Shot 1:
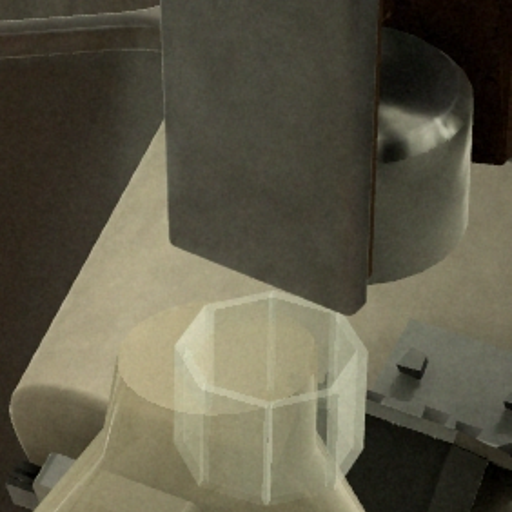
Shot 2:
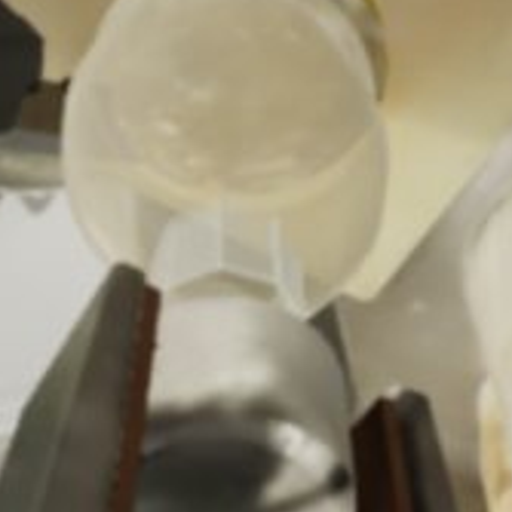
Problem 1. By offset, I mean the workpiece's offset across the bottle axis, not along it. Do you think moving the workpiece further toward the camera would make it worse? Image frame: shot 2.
Yes
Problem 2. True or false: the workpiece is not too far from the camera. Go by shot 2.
True
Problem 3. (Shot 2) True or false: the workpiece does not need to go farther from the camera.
False
